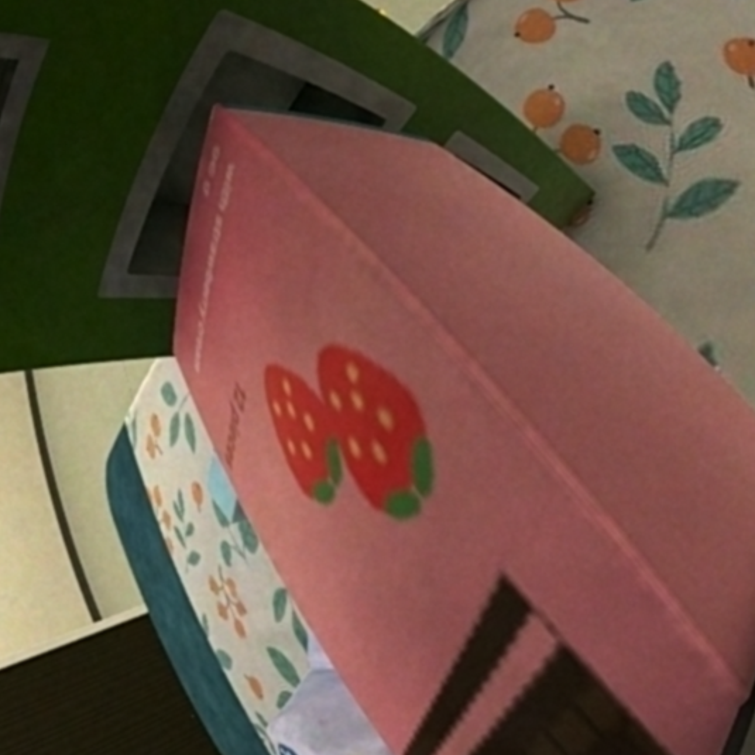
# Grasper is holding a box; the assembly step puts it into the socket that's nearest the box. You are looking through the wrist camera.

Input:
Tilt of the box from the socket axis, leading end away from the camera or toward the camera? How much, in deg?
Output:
Away, 9°
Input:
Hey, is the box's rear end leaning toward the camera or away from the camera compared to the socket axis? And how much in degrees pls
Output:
Toward, 9°
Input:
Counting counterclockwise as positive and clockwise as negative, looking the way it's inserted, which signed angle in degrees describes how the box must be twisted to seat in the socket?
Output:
-12°
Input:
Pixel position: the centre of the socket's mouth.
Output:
(255, 186)
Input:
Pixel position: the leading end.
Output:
(291, 237)
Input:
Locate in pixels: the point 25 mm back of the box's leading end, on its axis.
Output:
(348, 308)
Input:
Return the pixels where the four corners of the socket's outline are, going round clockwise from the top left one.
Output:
(227, 48), (388, 118), (279, 283), (124, 275)
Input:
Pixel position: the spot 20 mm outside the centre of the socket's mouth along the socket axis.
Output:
(293, 235)
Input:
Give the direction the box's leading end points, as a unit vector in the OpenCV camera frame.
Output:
[-0.58, -0.74, 0.35]
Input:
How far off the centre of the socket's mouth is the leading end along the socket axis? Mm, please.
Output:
20.1 mm
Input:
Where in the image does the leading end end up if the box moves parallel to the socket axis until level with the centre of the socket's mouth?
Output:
(253, 188)
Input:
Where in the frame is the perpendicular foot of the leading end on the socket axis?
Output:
(293, 235)
